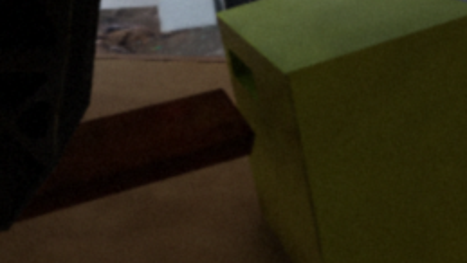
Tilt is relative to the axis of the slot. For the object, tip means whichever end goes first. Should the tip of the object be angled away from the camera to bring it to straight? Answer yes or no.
no

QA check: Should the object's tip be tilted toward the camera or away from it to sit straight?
The tip should be tilted 14° toward the camera.

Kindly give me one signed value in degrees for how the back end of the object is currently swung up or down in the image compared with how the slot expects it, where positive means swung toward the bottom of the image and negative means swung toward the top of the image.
-3°

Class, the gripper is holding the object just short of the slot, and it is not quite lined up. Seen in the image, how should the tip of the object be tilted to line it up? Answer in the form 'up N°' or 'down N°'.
up 3°

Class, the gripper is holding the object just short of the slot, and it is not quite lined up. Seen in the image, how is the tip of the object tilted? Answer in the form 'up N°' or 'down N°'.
down 3°

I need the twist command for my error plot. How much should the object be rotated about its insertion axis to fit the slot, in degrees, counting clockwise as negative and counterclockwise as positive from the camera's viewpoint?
22°

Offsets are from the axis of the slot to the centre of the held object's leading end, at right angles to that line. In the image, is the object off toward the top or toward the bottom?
Bottom

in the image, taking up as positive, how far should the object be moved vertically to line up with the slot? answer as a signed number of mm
+9.6 mm

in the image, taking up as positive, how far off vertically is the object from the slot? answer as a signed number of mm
-9.6 mm
